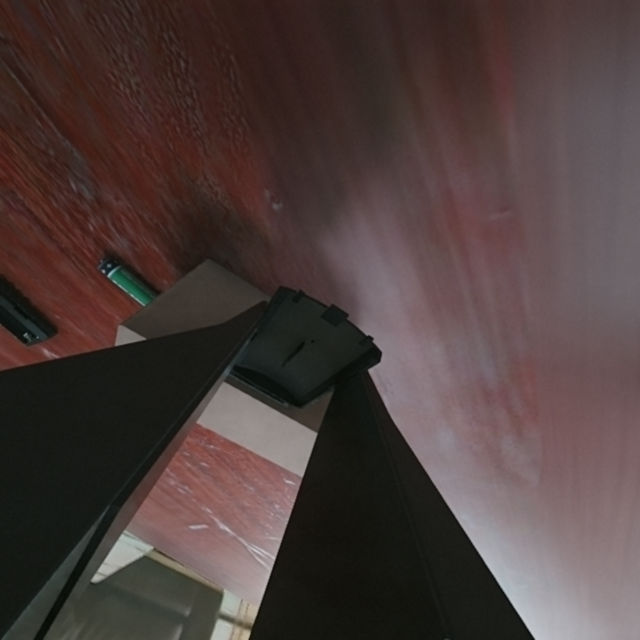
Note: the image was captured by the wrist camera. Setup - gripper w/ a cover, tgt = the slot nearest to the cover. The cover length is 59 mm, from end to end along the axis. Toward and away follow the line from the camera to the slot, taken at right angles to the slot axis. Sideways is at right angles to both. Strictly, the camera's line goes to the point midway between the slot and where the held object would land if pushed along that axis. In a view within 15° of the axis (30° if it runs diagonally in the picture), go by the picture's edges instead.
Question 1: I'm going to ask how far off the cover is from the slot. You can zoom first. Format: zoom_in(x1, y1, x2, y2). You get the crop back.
zoom_in(150, 220, 410, 480)
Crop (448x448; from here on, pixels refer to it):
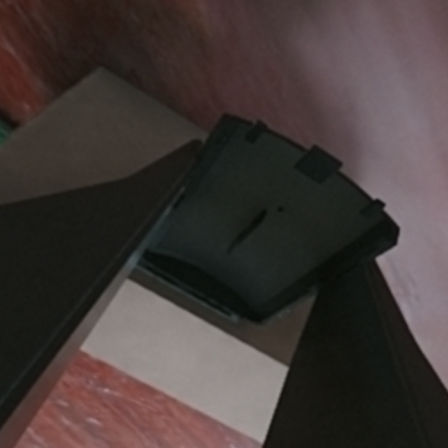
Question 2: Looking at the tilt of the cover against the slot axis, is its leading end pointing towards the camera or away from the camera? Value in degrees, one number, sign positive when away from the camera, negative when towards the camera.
13
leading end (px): (203, 281)
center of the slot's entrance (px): (171, 265)
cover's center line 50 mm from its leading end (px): (298, 189)
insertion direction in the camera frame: [-0.51, 0.64, 0.57]
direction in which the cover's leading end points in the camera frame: [-0.47, 0.49, 0.73]
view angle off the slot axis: 39 degrees
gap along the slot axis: 3 mm
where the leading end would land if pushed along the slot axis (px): (198, 288)
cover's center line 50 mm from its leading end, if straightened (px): (309, 149)
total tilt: 13 degrees
